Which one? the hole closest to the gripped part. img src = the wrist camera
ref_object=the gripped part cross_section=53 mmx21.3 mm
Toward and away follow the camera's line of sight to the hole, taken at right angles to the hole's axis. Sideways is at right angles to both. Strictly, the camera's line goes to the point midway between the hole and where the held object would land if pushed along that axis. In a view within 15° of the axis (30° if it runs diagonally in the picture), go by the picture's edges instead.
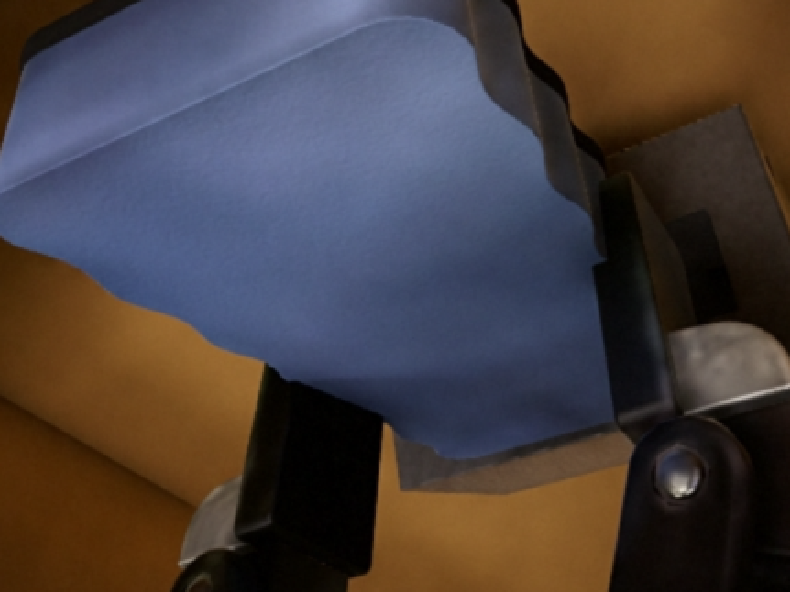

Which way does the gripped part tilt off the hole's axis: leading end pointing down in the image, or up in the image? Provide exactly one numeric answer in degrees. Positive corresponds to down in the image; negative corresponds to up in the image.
9

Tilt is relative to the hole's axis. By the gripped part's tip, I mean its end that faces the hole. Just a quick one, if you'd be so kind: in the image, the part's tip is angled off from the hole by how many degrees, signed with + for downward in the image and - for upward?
+9°

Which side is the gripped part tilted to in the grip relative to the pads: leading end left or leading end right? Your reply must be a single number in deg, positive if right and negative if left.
-5

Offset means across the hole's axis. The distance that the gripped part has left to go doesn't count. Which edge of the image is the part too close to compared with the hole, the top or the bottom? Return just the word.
bottom

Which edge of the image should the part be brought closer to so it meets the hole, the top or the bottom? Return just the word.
top
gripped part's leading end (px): (566, 379)
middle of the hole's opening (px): (598, 299)
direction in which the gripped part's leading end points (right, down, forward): [0.40, 0.46, 0.79]
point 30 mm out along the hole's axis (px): (540, 261)
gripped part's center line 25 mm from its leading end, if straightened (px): (512, 359)
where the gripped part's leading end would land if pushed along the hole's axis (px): (576, 383)
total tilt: 10 degrees
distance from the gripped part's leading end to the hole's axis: 18 mm
